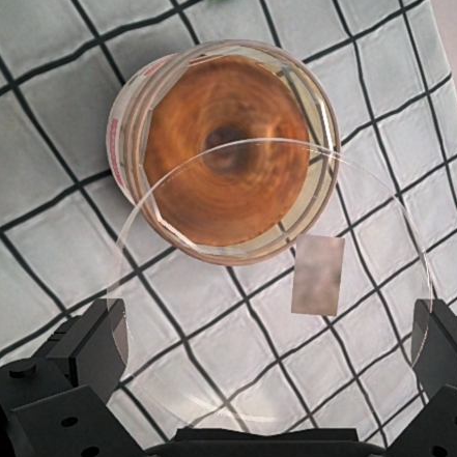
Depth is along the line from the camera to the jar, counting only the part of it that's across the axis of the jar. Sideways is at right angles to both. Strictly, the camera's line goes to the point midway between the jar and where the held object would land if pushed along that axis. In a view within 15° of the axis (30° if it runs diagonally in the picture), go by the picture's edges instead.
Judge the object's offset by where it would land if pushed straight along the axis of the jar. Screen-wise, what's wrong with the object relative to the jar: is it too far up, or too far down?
It's too far down on the screen.

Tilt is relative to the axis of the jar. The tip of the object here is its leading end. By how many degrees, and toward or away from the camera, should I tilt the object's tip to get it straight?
24.3 degrees, toward the camera.
